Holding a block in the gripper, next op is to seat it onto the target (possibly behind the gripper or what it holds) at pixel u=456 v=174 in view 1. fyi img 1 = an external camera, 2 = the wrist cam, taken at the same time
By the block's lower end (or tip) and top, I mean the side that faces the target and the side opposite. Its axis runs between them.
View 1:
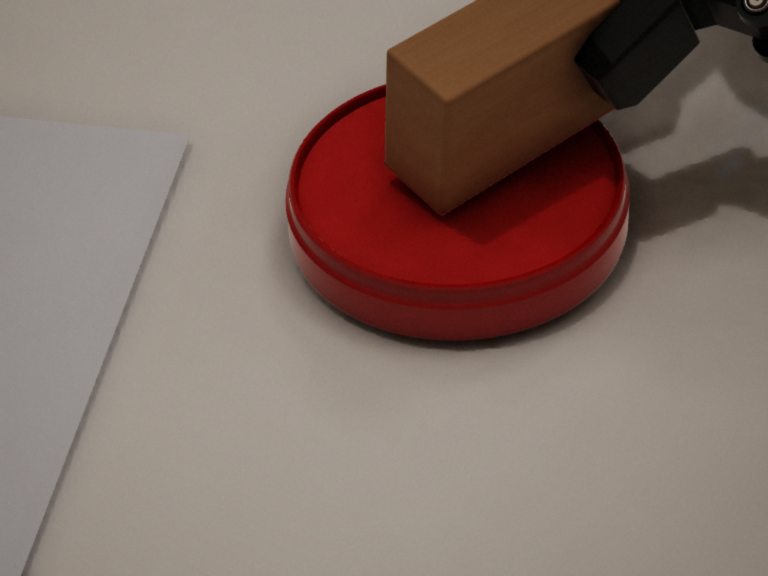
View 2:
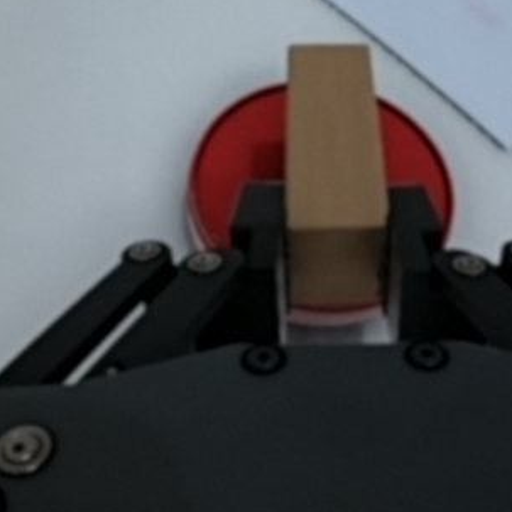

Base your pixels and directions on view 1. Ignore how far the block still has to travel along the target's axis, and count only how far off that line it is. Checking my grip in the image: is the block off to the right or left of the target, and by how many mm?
Right, 8.8 mm

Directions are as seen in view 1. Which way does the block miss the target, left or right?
right

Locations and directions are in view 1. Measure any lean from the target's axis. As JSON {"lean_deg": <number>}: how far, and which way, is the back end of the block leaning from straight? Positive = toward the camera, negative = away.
{"lean_deg": 7}

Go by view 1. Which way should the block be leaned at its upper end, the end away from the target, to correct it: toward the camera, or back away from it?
Back away from it

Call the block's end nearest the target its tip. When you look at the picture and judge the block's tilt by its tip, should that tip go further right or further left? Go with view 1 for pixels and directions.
The tip should go further right.

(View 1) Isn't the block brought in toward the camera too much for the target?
No

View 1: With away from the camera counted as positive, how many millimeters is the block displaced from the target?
7.2 mm

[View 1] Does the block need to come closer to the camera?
Yes.
